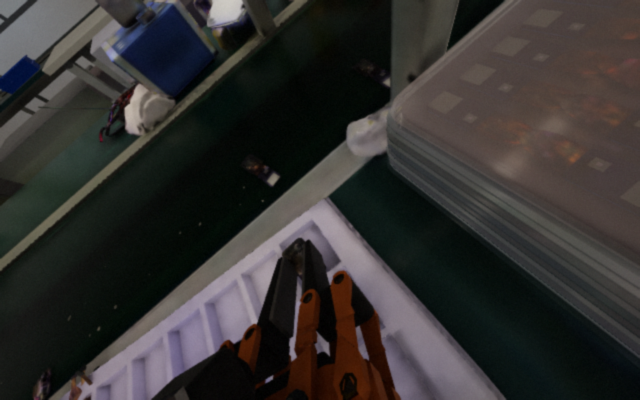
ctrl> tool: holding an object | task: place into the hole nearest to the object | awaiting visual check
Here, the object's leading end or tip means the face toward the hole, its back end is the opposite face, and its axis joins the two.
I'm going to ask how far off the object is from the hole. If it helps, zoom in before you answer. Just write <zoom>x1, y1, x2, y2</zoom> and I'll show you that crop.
<zoom>230, 180, 400, 350</zoom>
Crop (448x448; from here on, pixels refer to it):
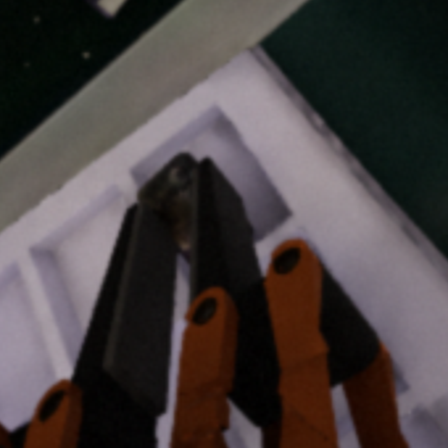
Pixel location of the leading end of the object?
(194, 213)
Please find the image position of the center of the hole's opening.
(204, 190)
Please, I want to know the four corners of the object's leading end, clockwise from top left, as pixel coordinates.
(133, 194), (185, 146), (259, 232), (204, 281)
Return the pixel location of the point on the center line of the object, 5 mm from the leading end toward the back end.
(191, 217)
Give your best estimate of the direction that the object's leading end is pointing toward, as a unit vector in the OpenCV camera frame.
[0.16, 0.06, 0.99]
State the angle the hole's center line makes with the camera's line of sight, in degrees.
23.9°
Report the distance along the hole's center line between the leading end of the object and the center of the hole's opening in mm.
Hard to tell from this far: about 7 to 28 mm. A closer look would settle it.
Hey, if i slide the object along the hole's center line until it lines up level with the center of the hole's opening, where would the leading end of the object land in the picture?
(208, 216)
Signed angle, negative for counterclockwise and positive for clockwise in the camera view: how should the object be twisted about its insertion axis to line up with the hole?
4.0°
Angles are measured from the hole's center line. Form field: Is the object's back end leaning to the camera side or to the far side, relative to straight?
The back end leans 14.3° to the camera side.
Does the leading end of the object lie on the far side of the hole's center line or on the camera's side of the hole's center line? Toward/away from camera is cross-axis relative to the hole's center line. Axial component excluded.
camera's side
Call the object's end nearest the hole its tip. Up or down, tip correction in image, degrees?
Down 16.0°
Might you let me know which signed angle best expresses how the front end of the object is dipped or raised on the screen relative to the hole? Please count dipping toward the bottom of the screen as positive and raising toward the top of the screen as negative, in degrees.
-16.0°
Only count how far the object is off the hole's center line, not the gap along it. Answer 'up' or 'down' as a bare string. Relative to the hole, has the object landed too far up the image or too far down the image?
down
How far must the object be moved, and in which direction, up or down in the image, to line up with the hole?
9 mm up
